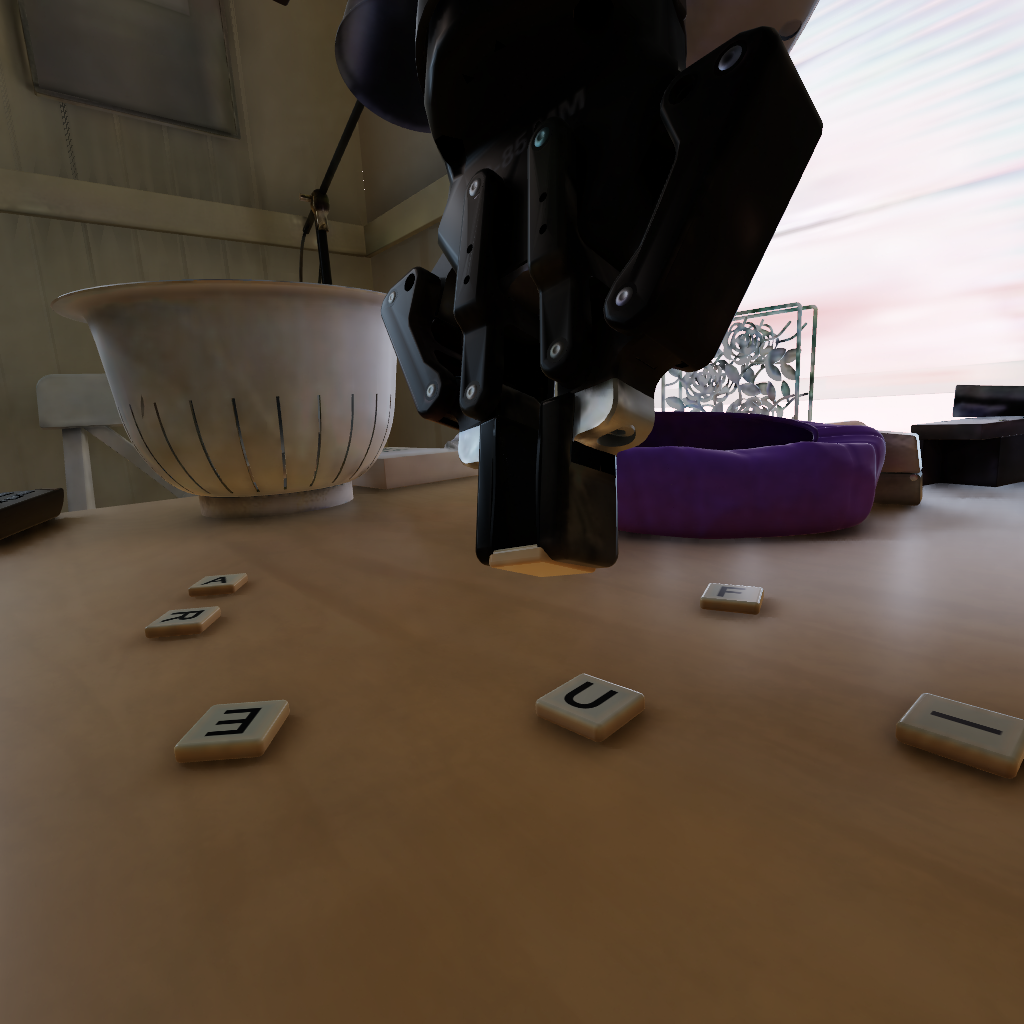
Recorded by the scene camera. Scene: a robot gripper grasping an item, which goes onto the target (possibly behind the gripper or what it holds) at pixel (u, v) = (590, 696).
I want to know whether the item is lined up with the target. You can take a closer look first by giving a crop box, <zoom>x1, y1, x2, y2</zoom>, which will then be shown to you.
<zoom>360, 400, 720, 760</zoom>
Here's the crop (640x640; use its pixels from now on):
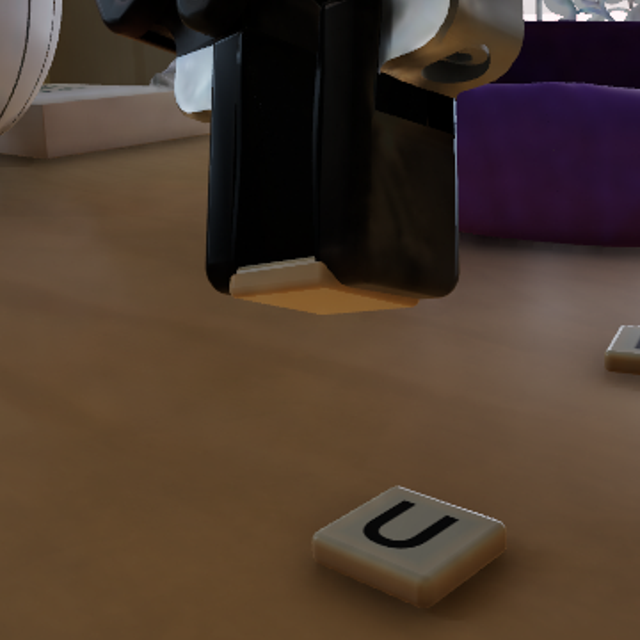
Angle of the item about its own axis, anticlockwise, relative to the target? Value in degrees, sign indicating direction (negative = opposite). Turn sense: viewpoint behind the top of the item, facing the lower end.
-2.2
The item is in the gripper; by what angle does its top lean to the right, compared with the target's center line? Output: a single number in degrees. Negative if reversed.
4.3
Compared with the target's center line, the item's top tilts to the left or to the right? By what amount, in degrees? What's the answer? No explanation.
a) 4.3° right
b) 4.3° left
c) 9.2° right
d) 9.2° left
a
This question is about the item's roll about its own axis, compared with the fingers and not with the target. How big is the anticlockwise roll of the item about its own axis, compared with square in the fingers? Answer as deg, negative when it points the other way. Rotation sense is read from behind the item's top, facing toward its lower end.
-1.6
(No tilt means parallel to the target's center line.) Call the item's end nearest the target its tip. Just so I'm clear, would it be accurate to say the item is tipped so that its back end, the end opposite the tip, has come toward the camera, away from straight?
No
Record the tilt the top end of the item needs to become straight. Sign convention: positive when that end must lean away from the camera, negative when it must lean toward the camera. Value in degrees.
-24.9°
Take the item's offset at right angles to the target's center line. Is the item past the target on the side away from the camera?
Yes
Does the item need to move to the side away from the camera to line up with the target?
No
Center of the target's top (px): (409, 527)
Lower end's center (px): (323, 302)
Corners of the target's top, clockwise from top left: (306, 533), (395, 481), (511, 521), (425, 583)
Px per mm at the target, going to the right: 7.7
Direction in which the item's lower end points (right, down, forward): [-0.06, 0.97, -0.25]
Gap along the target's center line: 28.4 mm
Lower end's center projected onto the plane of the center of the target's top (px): (333, 500)
